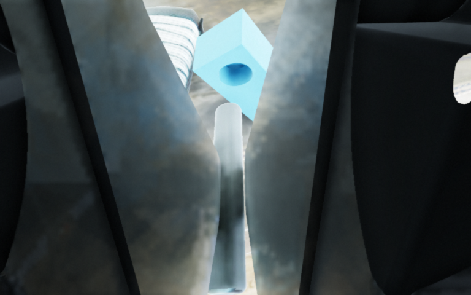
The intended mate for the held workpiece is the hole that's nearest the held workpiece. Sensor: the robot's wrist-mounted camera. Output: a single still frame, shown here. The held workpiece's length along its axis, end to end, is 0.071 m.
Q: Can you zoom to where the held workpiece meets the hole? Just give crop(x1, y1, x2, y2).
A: crop(120, 40, 310, 230)
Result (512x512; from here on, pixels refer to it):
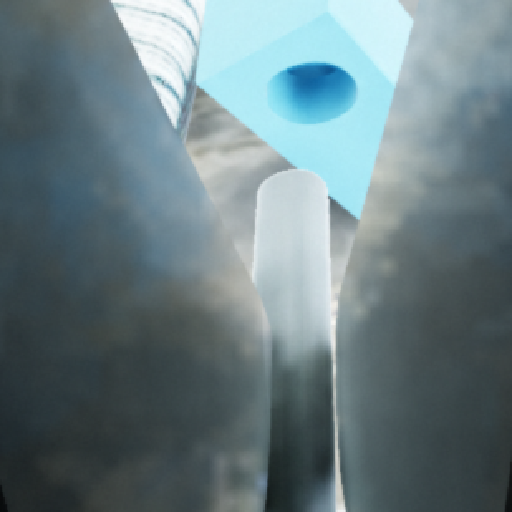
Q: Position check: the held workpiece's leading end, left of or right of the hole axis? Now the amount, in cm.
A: left, 0.23 cm
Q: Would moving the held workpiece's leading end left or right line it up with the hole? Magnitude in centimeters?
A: right, 0.23 cm
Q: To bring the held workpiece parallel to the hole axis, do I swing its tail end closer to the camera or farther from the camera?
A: farther
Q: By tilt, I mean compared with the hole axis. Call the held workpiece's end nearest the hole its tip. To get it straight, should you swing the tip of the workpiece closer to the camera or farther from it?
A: closer
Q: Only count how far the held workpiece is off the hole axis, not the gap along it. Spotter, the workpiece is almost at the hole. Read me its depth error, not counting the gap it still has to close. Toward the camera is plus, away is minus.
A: -0.7 mm
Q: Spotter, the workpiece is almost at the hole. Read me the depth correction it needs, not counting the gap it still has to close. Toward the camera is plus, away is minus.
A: +0.7 mm
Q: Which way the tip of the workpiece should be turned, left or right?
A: It should be turned to the right.
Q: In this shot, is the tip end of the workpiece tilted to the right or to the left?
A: It's tilted to the left.
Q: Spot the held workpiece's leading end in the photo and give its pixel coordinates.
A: (292, 186)
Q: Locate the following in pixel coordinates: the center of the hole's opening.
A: (311, 94)
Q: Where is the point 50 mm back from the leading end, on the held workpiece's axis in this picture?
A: (287, 494)
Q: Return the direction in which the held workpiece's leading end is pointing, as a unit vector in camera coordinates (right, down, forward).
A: [0.00, -0.84, 0.55]
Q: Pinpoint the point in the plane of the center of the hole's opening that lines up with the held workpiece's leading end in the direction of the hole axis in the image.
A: (297, 96)
